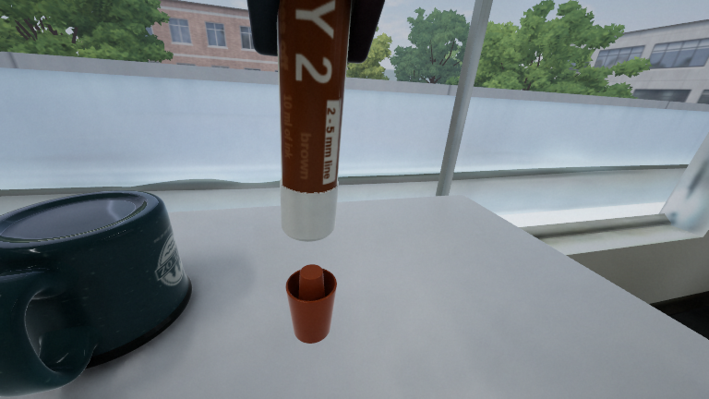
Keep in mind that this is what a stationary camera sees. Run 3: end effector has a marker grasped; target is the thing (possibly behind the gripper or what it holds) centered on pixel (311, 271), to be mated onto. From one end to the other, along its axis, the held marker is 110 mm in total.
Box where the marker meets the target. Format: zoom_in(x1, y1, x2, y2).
zoom_in(210, 150, 410, 350)
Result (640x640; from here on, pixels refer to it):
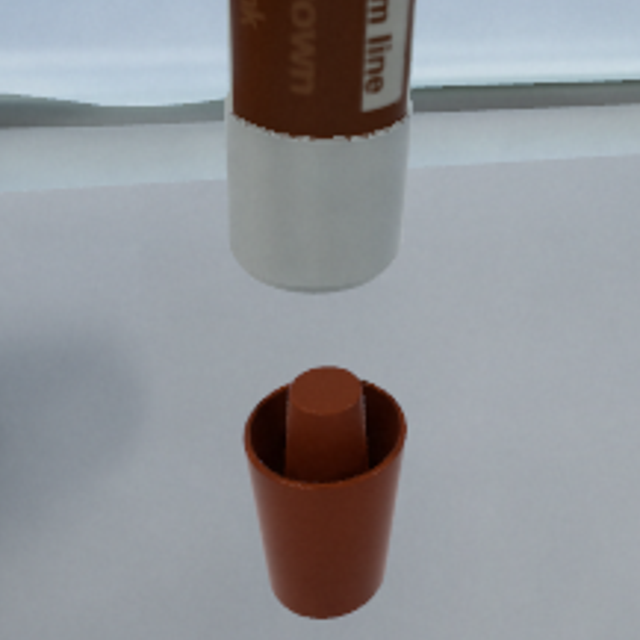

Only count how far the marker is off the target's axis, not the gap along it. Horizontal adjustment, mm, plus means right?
1 mm

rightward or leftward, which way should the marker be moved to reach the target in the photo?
rightward

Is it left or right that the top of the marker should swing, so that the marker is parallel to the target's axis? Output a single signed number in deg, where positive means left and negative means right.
2

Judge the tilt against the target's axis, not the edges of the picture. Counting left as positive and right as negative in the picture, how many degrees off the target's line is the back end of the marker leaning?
-2°

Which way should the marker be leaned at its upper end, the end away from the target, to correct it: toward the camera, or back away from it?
Back away from it
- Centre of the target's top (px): (325, 388)
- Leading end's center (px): (317, 246)
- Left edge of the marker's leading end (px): (229, 247)
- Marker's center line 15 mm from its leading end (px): (319, 116)
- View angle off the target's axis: 51°
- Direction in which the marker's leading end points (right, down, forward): [-0.10, 0.89, 0.45]
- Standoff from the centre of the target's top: 18 mm
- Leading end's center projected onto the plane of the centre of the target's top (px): (319, 388)
